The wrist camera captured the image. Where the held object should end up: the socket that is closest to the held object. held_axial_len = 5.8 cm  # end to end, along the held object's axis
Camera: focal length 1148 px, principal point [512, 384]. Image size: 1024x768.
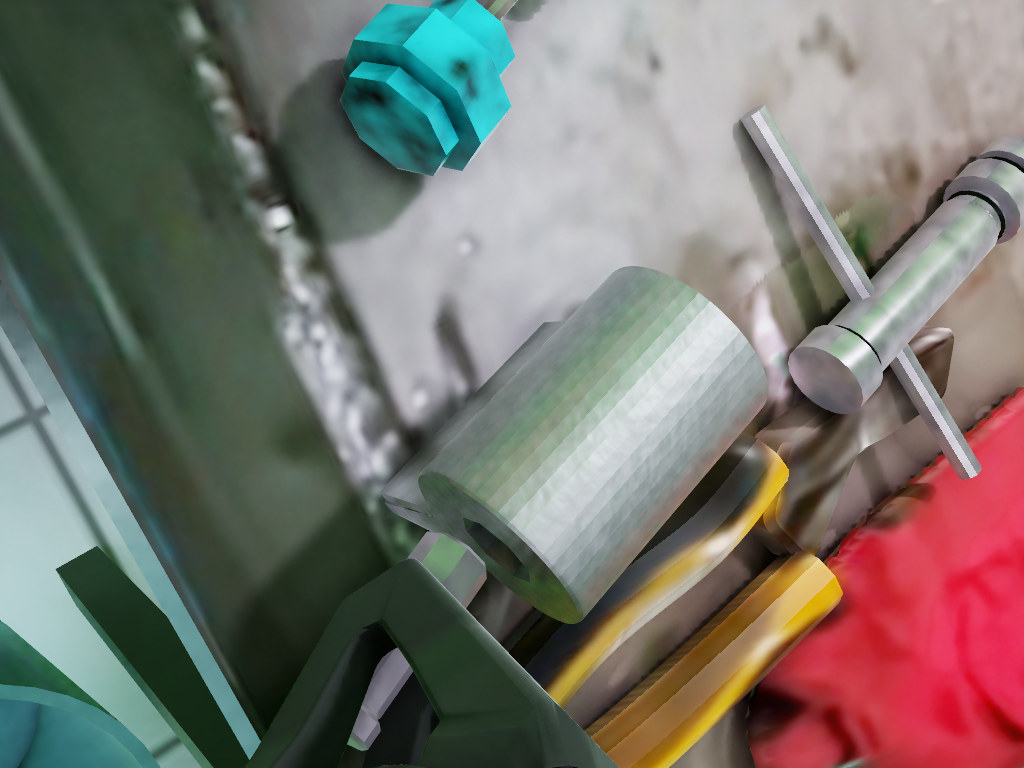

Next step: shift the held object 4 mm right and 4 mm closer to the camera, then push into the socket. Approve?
No. Tilt the held object's back end 7° left and 6° farther from the camera, pivoting on its leading end. Then make that move, and slide it straight in.
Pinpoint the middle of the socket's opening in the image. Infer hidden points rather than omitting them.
[496, 550]
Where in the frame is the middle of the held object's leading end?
[459, 551]
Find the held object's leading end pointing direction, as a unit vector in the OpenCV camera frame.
[0.54, -0.72, 0.43]
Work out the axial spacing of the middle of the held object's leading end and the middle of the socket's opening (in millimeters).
3
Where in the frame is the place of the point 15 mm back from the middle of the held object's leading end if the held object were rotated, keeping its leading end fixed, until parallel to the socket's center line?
[395, 621]
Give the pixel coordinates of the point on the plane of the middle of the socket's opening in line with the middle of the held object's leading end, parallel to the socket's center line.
[473, 536]
